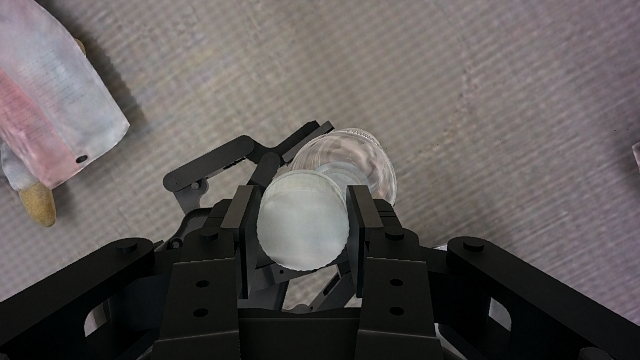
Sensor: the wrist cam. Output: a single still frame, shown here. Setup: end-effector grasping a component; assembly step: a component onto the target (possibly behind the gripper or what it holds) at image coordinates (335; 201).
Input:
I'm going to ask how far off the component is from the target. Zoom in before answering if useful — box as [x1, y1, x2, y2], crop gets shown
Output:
[240, 110, 400, 270]
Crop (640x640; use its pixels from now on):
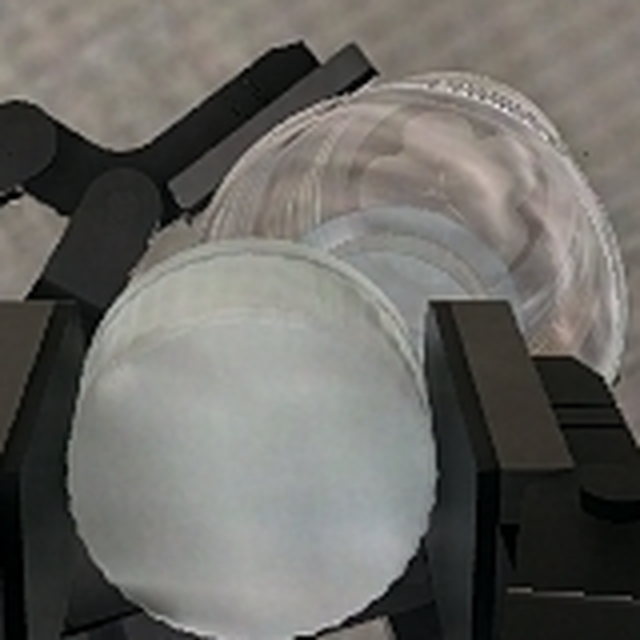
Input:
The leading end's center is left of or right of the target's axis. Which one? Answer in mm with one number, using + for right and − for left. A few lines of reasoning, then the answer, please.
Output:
Leading end at (253, 404), target at (380, 366)
Gap along the axis ≈ 33.8 mm
Pushed straight on, it lands at (295, 341)
Its miss has a component of 84.2 px left
Scale that way ≈ 9.4 px/mm
Offset = 84.2 / 9.4 = 9.0 mm
Final answer: -9.0
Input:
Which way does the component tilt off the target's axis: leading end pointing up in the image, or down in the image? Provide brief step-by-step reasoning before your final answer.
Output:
Leading end at (253, 404)
10 mm back along its center line: (250, 451)
If it were straight, that would be at (237, 427)
The difference has a component of 24.4 px down in the image
At about 11.85 px/mm, that's 24.4 / 11.85 = 2.1 mm
Its rear end leans asin(2.1 / 10) = 12° that way, so its leading end points up in the image
Final answer: up
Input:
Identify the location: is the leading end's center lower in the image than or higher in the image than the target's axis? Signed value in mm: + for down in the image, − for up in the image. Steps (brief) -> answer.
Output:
Leading end at (253, 404), target at (380, 366)
Gap along the axis ≈ 33.8 mm
Pushed straight on, it lands at (295, 341)
Its miss has a component of 24.2 px up in the image
Scale that way ≈ 9.3 px/mm
Offset = 24.2 / 9.3 = 2.6 mm
Final answer: -2.6
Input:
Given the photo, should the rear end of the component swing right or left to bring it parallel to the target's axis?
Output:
left
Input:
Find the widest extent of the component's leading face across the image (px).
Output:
345
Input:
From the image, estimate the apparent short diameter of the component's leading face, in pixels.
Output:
321
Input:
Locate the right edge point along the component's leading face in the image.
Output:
(428, 400)
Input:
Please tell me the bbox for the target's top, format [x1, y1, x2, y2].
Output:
[263, 250, 498, 481]
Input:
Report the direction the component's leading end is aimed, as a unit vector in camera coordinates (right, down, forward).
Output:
[-0.01, -0.33, 0.94]
